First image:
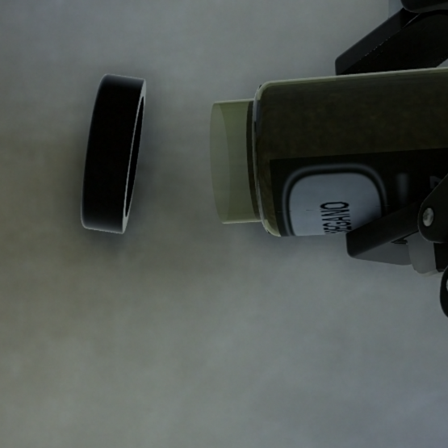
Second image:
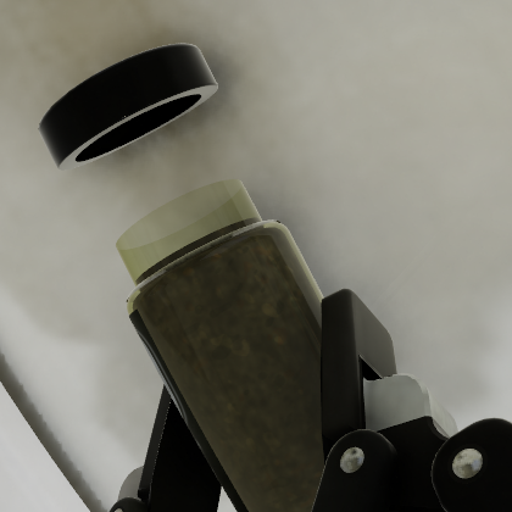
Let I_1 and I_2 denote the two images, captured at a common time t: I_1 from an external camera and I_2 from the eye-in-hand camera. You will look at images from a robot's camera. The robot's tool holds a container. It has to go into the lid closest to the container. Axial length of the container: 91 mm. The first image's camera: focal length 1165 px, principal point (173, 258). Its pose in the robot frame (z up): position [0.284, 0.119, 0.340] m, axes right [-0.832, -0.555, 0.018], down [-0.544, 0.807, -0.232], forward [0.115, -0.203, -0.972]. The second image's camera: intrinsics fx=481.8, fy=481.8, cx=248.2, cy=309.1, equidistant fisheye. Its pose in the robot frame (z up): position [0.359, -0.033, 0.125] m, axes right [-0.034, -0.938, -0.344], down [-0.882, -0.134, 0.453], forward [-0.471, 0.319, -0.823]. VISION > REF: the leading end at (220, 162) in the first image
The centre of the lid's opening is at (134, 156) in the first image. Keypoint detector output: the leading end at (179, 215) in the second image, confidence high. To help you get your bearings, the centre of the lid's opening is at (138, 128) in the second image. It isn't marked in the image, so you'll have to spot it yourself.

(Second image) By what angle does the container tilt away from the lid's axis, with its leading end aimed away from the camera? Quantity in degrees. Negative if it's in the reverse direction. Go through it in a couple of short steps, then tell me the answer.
If it were straight, the container would be seen about 93° from end-on
It's seen about 78° from end-on
Its rear end leans 93 - 78 = 15° toward the camera, so its leading end points away from the camera
Answer: 15

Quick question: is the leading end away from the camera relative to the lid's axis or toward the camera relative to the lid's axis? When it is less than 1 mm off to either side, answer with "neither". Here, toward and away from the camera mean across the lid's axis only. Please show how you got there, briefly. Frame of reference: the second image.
The second image: leading end at (179, 215), lid at (138, 128)
The first image: leading end at (220, 162), lid at (134, 156)
Let g be the gap along the axis, d the offset away from the second image's camera, and s the offset to the right in the second image
s ≈ -0.9 mm
In the second image it looks 23.7 mm out along the axis: 0.99 g + 0.14 d = 23.7
In the first image it looks -1.9 mm across the axis (down is positive): 0.78 d - 0.63 s = -1.9
Solving: g = 24.4 mm, d = -3.2 mm
Answer: toward

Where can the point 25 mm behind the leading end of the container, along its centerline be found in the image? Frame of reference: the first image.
(308, 156)

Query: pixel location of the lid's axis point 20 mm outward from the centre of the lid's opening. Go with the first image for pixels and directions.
(203, 166)

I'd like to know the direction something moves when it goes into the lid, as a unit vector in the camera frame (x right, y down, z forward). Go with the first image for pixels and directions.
[-0.99, -0.14, 0.01]

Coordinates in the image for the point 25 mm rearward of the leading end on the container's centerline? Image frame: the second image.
(226, 306)

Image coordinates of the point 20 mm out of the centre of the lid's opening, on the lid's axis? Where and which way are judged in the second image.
(174, 197)

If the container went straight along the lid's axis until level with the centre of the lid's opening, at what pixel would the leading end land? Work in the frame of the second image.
(134, 128)

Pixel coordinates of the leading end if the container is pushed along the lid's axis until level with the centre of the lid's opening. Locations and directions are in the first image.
(135, 150)

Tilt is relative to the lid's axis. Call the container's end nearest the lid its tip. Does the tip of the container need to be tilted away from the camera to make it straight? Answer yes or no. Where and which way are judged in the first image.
no

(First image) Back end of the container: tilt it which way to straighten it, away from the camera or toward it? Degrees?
Away from the camera, 10°
